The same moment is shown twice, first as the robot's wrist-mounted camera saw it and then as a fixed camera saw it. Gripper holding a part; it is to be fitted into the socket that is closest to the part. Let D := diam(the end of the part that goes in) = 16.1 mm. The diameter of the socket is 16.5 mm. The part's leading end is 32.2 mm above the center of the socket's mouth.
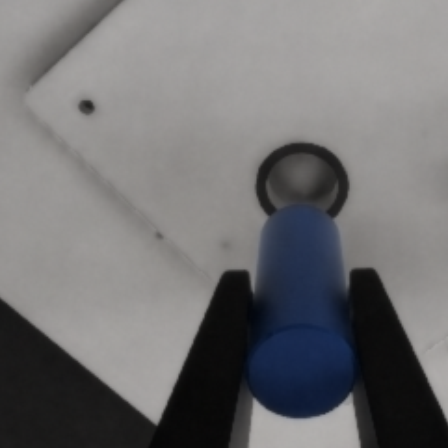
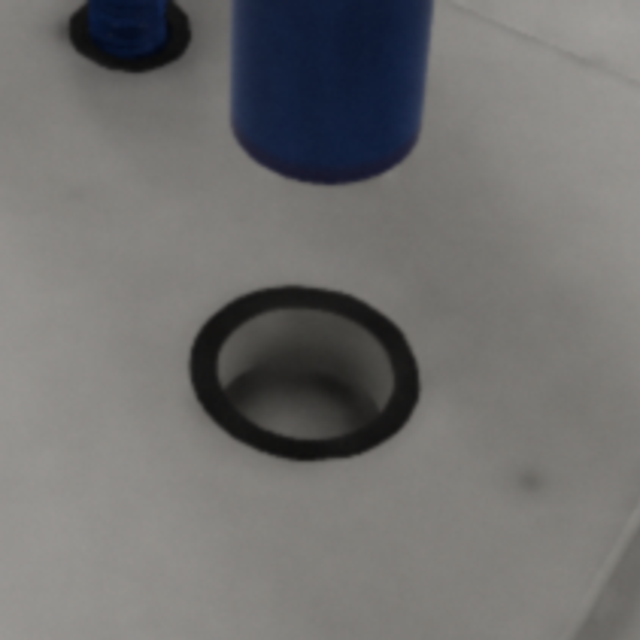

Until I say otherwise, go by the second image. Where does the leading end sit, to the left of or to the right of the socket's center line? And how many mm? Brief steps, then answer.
Leading end at (325, 120), socket at (306, 370)
Gap along the axis ≈ 32.2 mm
Pushed straight in, it lands at (291, 375)
Its miss has a component of 14.0 px to the left
Scale that way ≈ 10.66 px/mm
Offset = 14.0 / 10.66 = 1.3 mm
Answer: left, 1.3 mm
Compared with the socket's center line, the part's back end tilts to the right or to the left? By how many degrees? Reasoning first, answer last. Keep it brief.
Leading end at (325, 120)
10 mm back along its center line: (330, 27)
If it were straight, that would be at (338, 27)
The difference has a component of 7.9 px to the left
At about 12.6 px/mm, that's 7.9 / 12.6 = 0.6 mm
Its back end leans asin(0.6 / 10) = 3° that way, so its leading end points to the right
Answer: left, 3 degrees
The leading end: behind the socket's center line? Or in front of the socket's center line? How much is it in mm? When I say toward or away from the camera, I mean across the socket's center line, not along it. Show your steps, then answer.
The second image: leading end at (325, 120), socket at (306, 370)
The first image: leading end at (300, 241), socket at (302, 187)
Let g be the gap along the axis, d the offset away from the second image's camera, and s the offset to the right in the second image
s ≈ -1.3 mm
In the second image it looks 20.7 mm out along the axis: 0.66 g + 0.75 d = 20.7
In the first image it looks -0.2 mm across the axis (right is positive): 0.9 d - 0.43 s = -0.2
Solving: g = 32.3 mm, d = -0.8 mm
Answer: in front, 0.8 mm
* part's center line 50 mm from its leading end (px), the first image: (304, 372)
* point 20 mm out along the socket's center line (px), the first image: (301, 222)
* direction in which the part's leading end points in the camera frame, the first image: [-0.09, -0.41, 0.91]
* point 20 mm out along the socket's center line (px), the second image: (327, 220)
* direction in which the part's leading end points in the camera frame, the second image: [-0.05, 0.60, 0.80]
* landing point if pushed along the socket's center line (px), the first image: (301, 181)
